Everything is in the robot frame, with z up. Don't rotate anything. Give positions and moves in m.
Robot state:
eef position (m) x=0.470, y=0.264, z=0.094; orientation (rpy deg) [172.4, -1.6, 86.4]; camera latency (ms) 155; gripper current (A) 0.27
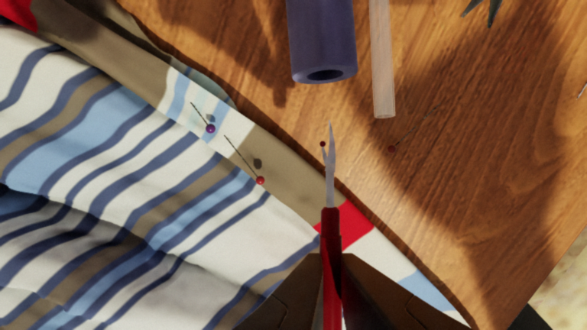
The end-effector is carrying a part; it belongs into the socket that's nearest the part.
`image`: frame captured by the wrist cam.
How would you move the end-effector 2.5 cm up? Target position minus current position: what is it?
x=0.000, y=0.000, z=0.025

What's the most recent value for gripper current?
0.27 A
